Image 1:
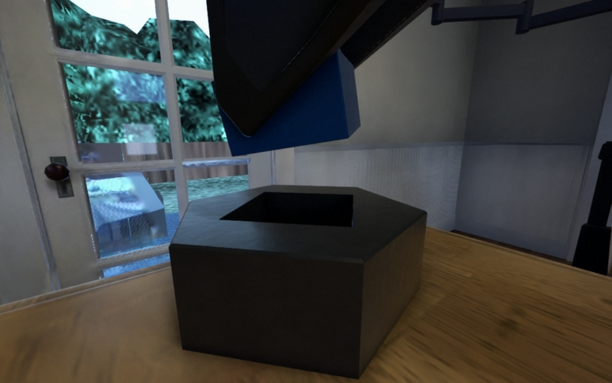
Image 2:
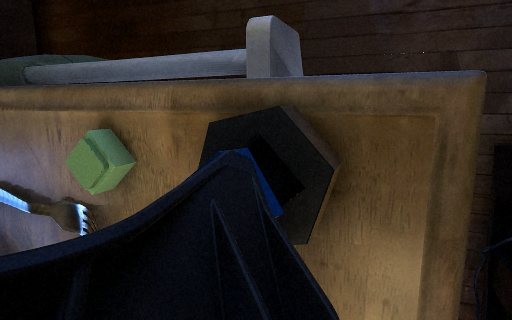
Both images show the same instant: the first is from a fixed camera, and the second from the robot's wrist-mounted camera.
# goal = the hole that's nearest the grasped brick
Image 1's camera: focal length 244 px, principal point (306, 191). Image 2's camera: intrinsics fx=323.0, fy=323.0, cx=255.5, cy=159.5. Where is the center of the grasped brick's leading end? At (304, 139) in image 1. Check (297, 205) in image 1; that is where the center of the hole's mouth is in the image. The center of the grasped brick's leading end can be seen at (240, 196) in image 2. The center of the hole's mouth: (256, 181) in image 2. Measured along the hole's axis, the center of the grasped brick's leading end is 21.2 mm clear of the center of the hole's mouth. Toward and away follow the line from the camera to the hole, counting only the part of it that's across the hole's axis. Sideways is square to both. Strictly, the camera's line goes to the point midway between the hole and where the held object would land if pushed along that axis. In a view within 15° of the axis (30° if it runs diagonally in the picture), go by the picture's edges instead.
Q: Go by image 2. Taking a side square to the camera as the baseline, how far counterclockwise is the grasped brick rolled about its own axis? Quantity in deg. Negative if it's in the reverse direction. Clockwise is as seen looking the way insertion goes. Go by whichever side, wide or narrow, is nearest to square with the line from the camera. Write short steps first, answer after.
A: Across its leading end, its midline runs from (224, 165) to (257, 228)
Square to the camera, that would run from (230, 162) to (251, 230)
So it's rolled about 13° counterclockwise
Answer: 13
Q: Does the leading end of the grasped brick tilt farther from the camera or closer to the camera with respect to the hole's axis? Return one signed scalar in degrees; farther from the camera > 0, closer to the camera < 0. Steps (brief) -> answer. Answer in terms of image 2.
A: Leading end at (240, 196)
10 mm back along its center line: (226, 200)
If it were straight, that would be at (230, 202)
The difference has a component of 2.8 px farther from the camera
At about 2.02 px/mm, that's 2.8 / 2.02 = 1.4 mm
Its tail end leans asin(1.4 / 10) = 8° that way, so its leading end points closer to the camera
Answer: -8
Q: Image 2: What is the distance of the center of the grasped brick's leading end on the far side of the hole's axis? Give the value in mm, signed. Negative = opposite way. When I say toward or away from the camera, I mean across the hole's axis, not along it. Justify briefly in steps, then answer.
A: Image 2: leading end at (240, 196), hole at (256, 181)
Image 1: leading end at (304, 139), hole at (297, 205)
Let g be the gap along the axis, d the offset away from image 2's camera, and s the offset downward in image 2
s ≈ 2.5 mm
In image 2 it looks 9.2 mm out along the axis: 0.44 g + 0.9 d - 0.02 s = 9.2
In image 1 it looks 20.2 mm out along the axis: 0.96 g - 0.24 d - 0.1 s = 20.2
Solving: g = 21.3 mm, d = -0.1 mm
Answer: -0.1
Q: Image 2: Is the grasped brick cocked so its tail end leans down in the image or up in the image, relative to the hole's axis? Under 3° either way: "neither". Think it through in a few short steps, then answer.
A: Leading end at (240, 196)
10 mm back along its center line: (226, 200)
If it were straight, that would be at (230, 202)
The difference has a component of 3.3 px up in the image
At about 2.37 px/mm, that's 3.3 / 2.37 = 1.4 mm
Its tail end leans asin(1.4 / 10) = 8° that way, so its leading end points down in the image
Answer: Up
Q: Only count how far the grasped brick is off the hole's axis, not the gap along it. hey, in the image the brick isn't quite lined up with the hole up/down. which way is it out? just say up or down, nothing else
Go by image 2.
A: down
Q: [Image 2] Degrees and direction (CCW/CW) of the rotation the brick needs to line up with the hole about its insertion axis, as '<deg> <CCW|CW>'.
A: 7 CCW
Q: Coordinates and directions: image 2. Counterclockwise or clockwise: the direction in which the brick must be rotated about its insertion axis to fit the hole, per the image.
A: counterclockwise
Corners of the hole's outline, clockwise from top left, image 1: (218, 219), (264, 191), (353, 194), (353, 227)
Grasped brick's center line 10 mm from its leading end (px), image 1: (297, 106)
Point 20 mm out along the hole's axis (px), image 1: (296, 143)
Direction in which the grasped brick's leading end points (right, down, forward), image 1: [0.19, 0.94, 0.29]
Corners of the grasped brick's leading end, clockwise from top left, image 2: (203, 182), (248, 147), (284, 212), (233, 242)
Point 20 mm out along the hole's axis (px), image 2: (239, 191)
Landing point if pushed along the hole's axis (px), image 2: (258, 185)
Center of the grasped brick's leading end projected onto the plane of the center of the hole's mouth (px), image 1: (304, 205)
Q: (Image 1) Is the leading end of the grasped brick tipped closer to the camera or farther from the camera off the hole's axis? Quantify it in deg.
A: Farther, 5°
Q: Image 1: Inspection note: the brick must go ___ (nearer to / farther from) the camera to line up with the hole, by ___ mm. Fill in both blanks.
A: Farther from, 0.9 mm
